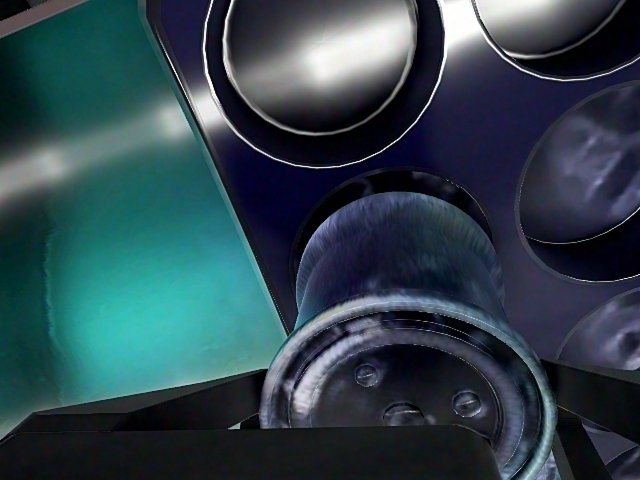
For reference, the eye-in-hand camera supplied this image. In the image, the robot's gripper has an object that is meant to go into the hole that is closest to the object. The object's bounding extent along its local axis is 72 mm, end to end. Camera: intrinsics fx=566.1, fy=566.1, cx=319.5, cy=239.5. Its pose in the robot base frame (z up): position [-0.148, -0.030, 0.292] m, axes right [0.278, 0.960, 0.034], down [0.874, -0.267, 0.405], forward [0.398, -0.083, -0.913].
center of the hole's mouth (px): (393, 265)
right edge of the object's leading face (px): (496, 257)
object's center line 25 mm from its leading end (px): (399, 321)
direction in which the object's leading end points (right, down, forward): [0.10, -0.43, 0.90]
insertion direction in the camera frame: [-0.03, -0.41, 0.91]
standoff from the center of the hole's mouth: 7.0 mm
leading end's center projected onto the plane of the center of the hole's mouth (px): (394, 273)
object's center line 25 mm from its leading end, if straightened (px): (409, 319)

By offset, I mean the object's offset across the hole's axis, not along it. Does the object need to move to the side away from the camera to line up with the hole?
No

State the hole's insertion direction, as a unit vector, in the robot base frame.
[0.00, 0.00, -1.00]

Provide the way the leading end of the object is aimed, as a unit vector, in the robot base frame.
[0.01, 0.14, -0.99]
